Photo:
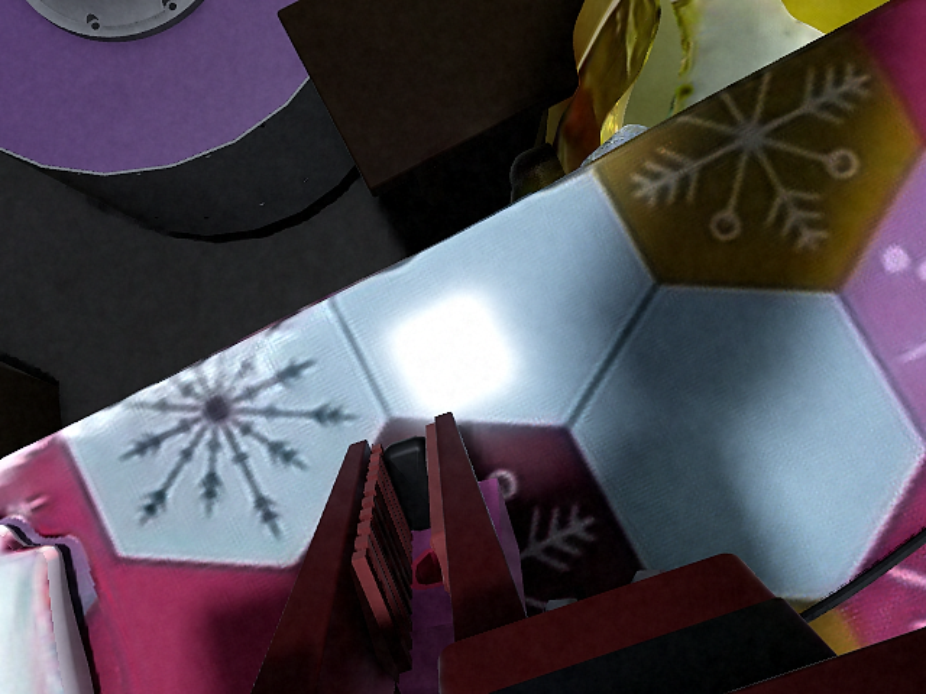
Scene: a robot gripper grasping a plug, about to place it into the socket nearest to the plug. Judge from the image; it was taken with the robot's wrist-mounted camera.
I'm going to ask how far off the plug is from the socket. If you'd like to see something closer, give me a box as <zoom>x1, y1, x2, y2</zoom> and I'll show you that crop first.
<zoom>300, 390, 550, 640</zoom>
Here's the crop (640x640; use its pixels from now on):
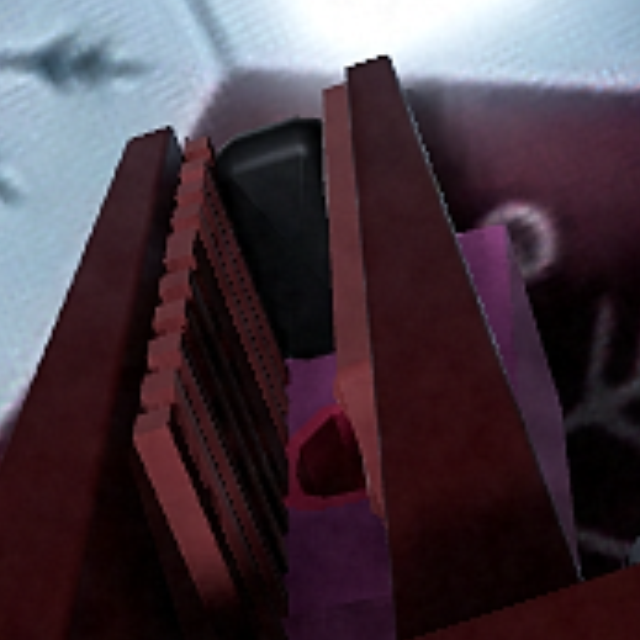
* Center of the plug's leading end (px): (342, 344)
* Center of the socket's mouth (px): (375, 444)
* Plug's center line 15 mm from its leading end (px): (283, 182)
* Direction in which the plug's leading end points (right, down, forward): [0.31, 0.93, 0.20]
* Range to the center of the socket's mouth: 14.1 cm
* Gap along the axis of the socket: 13.9 mm
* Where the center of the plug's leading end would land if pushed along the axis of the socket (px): (388, 473)
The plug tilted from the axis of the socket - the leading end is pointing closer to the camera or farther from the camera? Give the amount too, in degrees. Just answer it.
Closer, 8.6 deg
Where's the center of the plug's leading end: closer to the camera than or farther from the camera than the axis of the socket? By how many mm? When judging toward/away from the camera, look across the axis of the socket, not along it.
Closer, 4.2 mm
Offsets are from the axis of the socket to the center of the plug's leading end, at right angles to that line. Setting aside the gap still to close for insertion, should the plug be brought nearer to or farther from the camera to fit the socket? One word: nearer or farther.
farther
